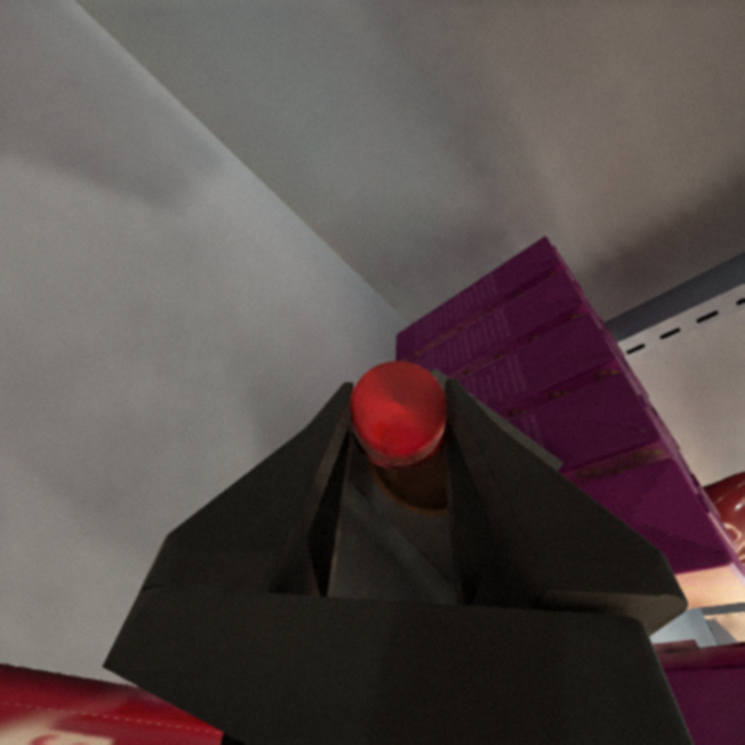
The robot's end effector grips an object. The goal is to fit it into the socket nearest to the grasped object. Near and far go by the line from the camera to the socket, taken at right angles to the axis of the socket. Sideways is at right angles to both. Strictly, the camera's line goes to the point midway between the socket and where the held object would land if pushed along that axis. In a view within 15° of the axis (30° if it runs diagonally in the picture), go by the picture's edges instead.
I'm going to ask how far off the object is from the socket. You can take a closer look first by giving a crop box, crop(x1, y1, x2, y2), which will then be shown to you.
crop(210, 310, 520, 620)
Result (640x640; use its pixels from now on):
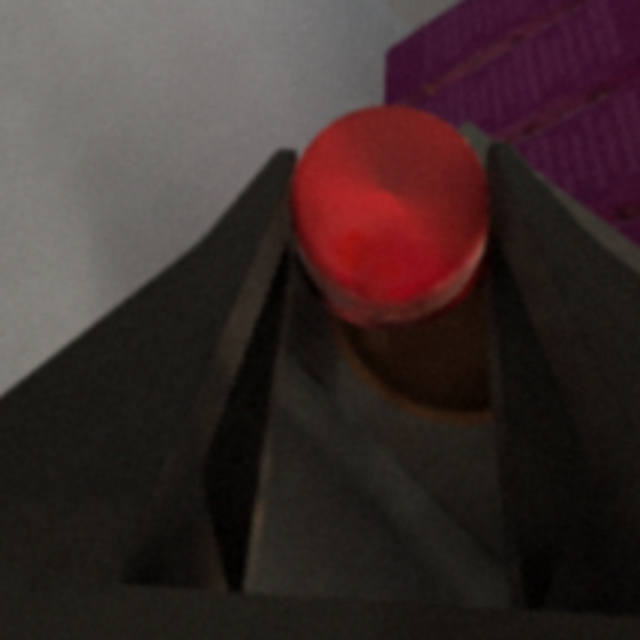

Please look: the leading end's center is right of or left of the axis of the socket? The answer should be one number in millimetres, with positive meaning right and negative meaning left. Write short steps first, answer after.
Leading end at x=389, y=232, socket at x=441, y=311
Gap along the axis ≈ 17.2 mm
Pushed straight in, it lands at x=367, y=290
Its miss has a component of 76.4 px left
Scale that way ≈ 5.53 px/mm
Offset = 76.4 / 5.53 = 13.8 mm
Answer: -13.8

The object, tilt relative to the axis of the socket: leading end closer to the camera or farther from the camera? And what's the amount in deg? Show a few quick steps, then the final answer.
If it were straight, the object would be seen about 41° from end-on
It's seen about 15° from end-on
Its tail end leans 41 - 15 = 26° closer to the camera, so its leading end points farther from the camera
Answer: 26° farther

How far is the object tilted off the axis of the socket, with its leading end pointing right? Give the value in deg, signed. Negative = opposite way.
3

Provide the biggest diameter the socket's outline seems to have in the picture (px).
217

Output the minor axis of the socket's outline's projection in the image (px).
170

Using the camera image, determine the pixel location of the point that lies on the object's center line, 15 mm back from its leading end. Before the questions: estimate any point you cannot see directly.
x=390, y=207

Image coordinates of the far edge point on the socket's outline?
x=469, y=238

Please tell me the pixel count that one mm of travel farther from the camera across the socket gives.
4.4

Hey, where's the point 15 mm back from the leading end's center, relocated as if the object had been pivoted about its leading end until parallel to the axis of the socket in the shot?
x=411, y=173
